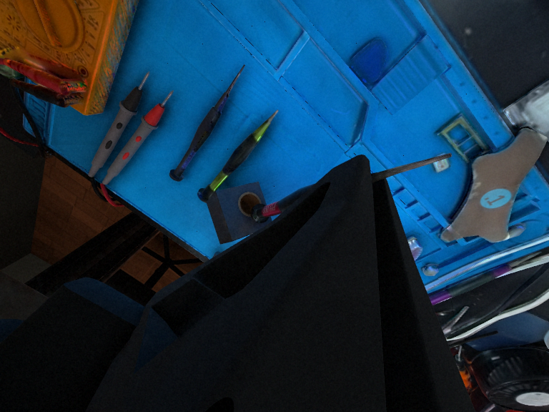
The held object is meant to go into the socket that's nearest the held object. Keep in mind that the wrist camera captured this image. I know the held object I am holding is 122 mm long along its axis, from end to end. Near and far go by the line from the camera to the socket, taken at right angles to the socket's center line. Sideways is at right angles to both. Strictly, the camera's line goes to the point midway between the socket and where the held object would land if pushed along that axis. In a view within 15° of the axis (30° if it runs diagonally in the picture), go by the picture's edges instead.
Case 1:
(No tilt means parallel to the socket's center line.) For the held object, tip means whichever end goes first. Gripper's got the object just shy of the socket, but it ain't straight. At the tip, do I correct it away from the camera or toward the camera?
Toward
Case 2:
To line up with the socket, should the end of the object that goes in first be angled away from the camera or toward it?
toward
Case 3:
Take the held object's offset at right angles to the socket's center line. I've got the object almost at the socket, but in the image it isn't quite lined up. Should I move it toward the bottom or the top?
top
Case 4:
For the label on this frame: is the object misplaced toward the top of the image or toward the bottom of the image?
Bottom
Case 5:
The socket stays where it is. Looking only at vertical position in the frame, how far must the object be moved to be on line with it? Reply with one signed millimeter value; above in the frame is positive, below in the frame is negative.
+10 mm
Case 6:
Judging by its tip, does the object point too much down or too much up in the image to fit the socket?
up
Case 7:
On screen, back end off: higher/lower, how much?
Lower, 3°
